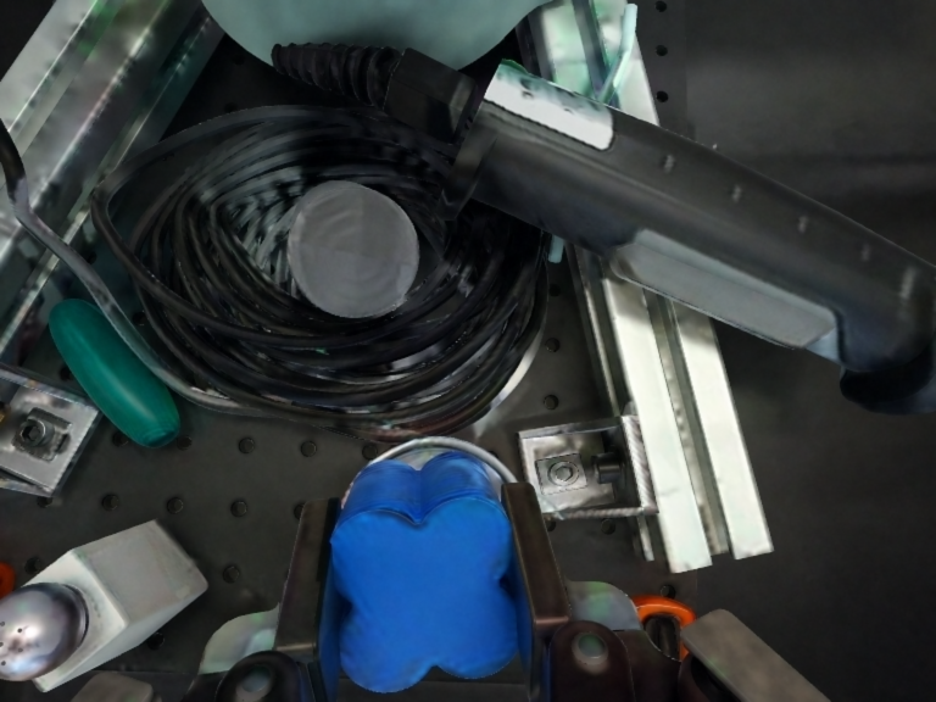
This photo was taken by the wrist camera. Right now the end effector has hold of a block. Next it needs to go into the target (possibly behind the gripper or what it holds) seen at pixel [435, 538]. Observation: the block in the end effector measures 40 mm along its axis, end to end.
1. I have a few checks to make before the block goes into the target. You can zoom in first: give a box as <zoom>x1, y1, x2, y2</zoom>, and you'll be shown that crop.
<zoom>230, 262, 670, 702</zoom>
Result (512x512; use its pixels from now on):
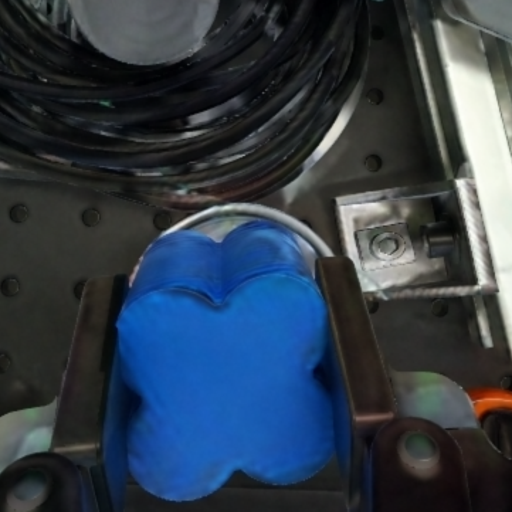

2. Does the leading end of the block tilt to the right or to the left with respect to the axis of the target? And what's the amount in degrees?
Left, 0.8°

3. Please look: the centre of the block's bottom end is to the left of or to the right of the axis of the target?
Left

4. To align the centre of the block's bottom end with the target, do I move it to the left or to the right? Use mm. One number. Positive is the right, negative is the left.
3

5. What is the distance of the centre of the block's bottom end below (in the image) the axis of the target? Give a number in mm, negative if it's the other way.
-9

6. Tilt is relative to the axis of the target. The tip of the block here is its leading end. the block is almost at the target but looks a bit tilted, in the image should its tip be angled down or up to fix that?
its tip should be angled down.
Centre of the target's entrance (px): (238, 321)
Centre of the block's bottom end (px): (226, 304)
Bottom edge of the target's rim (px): (237, 434)
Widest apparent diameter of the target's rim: 220 px
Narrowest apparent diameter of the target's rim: 208 px
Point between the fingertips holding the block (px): (224, 299)
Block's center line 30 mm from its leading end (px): (227, 361)
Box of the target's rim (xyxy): [133, 215, 342, 434]
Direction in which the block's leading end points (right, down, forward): [-0.08, -0.05, 1.00]

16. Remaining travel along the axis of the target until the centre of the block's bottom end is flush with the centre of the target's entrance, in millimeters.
Hard to tell from nearly end-on: about 30 to 50 mm. A side view would settle it.
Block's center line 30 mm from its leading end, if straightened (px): (225, 325)
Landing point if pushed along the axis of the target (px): (226, 289)
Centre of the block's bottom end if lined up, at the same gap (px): (240, 344)
